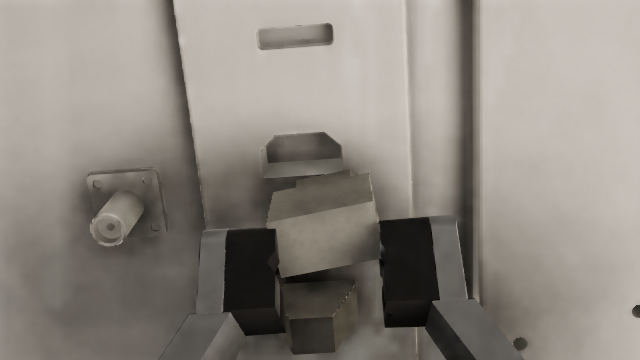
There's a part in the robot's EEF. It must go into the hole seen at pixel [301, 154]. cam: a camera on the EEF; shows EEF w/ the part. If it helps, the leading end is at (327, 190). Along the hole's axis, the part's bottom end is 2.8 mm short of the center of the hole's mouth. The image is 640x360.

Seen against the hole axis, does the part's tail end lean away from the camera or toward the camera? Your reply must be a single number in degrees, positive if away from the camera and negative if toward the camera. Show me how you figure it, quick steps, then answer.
Leading end at (327, 190)
20 mm back along its center line: (326, 227)
If it were straight, that would be at (326, 225)
The difference has a component of 1.4 px away from the camera
At about 4.54 px/mm, that's 1.4 / 4.54 = 0.3 mm
Its tail end leans asin(0.3 / 20) = 1° that way, so its leading end points toward the camera
Final answer: 1
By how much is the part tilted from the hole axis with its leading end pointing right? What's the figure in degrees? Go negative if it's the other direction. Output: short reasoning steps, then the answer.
Leading end at (327, 190)
20 mm back along its center line: (326, 227)
If it were straight, that would be at (326, 225)
The difference has a component of 0.0 px left
At about 4.95 px/mm, that's 0.0 / 4.95 = 0.0 mm
Its tail end leans asin(0.0 / 20) = 0° that way
Final answer: 0
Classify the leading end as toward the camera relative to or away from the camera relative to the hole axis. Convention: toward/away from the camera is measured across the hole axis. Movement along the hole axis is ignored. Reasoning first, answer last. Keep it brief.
Leading end at (327, 190), hole at (301, 154)
Gap along the axis ≈ 2.8 mm
Pushed straight in, it lands at (327, 186)
Its miss has a component of 29.8 px away from the camera
Scale that way ≈ 4.07 px/mm
Offset = 29.8 / 4.07 = 7.3 mm
Final answer: away
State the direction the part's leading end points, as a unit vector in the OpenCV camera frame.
[0.02, -0.35, 0.94]
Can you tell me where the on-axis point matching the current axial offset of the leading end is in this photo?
(300, 158)
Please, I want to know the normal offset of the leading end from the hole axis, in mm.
9.8
